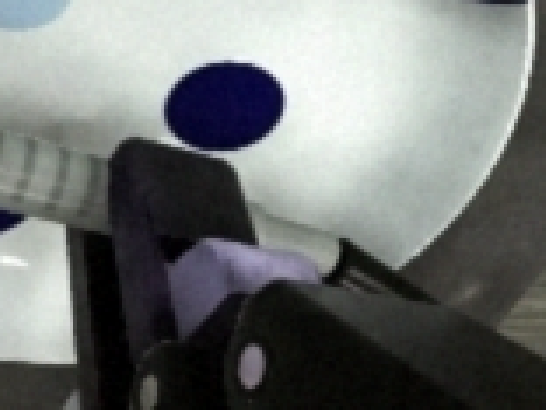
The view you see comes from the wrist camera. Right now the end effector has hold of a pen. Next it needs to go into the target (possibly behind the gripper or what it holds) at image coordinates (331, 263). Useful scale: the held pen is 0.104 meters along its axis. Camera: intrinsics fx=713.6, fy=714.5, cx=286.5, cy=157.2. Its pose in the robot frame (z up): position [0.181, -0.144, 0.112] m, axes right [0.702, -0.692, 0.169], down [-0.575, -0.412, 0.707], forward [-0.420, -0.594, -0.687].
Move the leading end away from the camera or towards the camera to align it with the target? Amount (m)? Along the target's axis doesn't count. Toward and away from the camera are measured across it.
0.0058 m away
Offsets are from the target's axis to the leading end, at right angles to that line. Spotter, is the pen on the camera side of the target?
Yes
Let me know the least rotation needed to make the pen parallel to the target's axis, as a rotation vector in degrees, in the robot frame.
[-12, -2, -10]
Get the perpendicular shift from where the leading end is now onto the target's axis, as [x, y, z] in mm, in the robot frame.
[-4.2, -0.7, -4.1]
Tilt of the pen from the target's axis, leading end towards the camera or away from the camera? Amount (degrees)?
5 degrees away
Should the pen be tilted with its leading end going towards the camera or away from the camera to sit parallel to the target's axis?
towards
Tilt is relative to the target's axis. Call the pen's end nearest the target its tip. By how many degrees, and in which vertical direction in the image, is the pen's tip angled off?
15° up
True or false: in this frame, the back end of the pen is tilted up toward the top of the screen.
False
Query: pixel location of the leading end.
[325, 253]
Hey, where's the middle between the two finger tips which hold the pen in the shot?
[153, 187]
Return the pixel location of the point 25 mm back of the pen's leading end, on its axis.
[215, 224]
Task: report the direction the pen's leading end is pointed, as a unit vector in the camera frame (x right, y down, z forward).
[0.79, 0.27, 0.55]
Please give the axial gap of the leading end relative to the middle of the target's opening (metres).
0.0067
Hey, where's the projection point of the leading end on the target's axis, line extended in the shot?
[308, 248]
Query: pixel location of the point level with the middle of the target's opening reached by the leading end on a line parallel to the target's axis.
[348, 268]
